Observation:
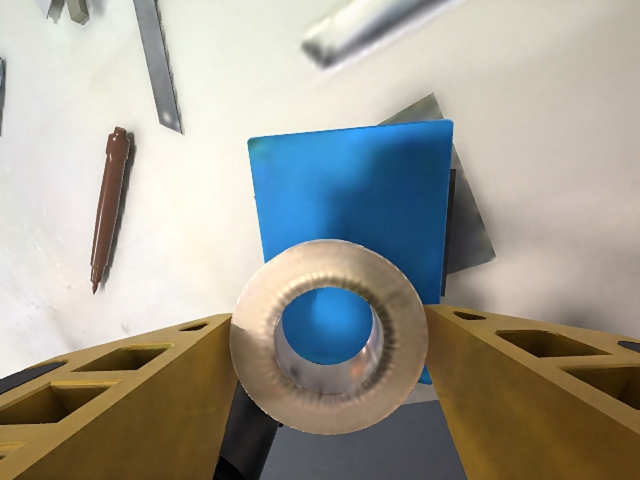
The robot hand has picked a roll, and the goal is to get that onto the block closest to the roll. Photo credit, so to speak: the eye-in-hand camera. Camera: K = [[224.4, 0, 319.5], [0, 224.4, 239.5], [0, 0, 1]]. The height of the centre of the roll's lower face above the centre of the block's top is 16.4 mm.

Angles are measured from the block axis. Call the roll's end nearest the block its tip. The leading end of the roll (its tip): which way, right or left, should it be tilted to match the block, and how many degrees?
Right, 9°
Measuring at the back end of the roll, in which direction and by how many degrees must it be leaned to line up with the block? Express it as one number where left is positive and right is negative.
+9°
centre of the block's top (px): [346, 272]
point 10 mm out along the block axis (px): [343, 285]
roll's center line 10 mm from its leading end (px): [328, 336]
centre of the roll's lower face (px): [327, 321]
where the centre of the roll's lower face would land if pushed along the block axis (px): [335, 295]
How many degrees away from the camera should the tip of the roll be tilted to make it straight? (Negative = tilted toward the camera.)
-17°
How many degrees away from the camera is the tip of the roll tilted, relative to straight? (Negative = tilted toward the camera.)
17°
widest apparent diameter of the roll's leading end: 165 px
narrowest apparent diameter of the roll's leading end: 160 px
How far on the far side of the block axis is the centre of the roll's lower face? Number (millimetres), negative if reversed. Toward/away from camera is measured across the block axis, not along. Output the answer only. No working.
+10.9
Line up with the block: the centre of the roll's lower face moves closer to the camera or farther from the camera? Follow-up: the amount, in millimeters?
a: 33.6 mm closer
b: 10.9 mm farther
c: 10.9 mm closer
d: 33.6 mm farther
c
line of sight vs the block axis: 26°
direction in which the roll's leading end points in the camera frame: [0.00, -0.06, 1.00]
